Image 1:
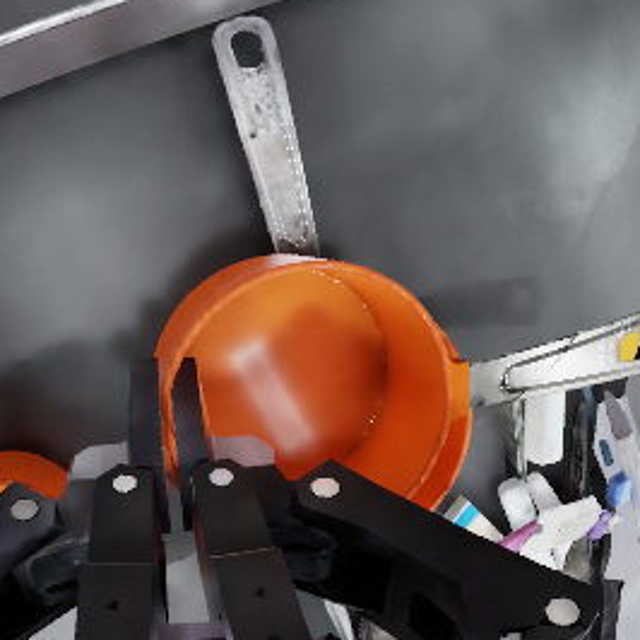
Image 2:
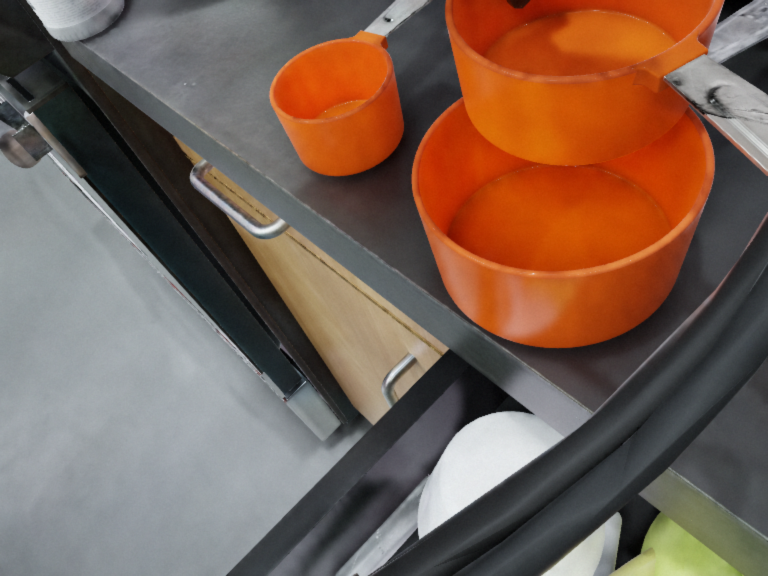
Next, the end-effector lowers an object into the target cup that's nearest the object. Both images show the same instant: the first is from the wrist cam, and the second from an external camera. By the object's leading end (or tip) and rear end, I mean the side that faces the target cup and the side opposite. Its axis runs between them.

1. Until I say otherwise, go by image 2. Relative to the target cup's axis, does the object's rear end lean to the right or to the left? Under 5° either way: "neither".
neither
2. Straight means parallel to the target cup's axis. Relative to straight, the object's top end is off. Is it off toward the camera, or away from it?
toward
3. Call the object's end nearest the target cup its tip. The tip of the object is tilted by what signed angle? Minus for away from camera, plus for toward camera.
-3°
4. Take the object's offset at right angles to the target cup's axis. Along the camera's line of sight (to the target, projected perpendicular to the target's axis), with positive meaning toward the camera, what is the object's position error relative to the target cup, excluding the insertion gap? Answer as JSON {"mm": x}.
{"mm": -28}
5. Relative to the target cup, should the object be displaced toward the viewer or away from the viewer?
Toward the viewer
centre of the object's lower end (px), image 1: (276, 378)
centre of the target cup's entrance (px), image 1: (341, 434)
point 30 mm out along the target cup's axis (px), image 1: (375, 468)
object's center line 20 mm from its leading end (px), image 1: (298, 399)
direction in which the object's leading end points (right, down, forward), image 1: [-0.28, 0.04, 0.96]
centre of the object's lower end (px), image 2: (574, 83)
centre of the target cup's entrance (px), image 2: (553, 157)
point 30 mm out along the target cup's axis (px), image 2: (553, 76)
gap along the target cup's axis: 5 mm
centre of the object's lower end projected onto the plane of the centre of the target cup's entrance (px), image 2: (573, 95)
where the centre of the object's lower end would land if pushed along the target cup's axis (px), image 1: (273, 375)
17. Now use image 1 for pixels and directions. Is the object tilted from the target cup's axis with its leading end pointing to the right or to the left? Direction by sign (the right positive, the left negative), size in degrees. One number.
-3
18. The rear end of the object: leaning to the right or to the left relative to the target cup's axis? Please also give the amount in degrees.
right, 3°
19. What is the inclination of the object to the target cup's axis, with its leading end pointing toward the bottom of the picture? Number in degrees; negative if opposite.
-2
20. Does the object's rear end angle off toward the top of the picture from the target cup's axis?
no
